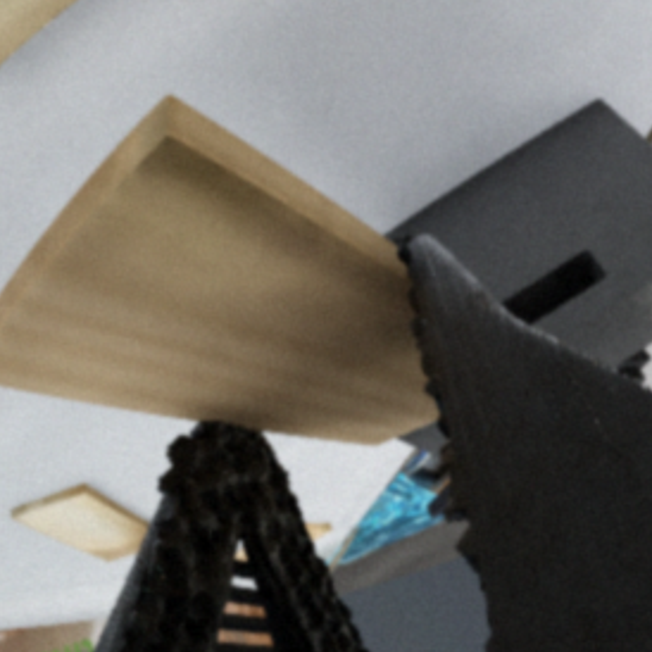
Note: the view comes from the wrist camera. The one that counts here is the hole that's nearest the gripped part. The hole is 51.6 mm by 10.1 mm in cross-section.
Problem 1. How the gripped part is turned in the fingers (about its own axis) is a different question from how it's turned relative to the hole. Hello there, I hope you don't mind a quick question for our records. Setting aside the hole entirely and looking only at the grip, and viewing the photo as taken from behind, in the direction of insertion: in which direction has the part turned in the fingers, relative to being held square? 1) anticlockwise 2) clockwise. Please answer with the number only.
2

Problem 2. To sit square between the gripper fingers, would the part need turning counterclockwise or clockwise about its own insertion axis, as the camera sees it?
Counterclockwise

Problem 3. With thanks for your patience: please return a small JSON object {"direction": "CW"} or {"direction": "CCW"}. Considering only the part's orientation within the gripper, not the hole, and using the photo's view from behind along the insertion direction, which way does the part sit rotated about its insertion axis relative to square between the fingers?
{"direction": "CW"}

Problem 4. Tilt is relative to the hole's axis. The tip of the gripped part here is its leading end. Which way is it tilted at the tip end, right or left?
right

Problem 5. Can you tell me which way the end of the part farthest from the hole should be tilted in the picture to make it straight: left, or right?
Right

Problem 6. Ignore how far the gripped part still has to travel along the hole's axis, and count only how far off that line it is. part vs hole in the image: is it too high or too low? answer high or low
low

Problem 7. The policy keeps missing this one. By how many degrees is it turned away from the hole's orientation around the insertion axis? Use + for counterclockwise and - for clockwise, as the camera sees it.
-10°

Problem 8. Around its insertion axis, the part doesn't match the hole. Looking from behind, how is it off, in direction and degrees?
Clockwise by 10°

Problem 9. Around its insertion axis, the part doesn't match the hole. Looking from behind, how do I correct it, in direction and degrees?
Counter-clockwise by 10°

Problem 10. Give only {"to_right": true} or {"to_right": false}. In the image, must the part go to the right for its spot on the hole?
{"to_right": true}

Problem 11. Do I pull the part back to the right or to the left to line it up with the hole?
right

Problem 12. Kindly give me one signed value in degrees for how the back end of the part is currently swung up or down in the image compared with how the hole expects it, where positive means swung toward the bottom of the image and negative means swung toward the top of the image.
+7°

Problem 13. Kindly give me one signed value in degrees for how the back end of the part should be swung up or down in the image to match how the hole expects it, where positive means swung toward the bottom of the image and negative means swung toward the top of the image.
-7°

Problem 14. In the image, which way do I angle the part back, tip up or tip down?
Tip down
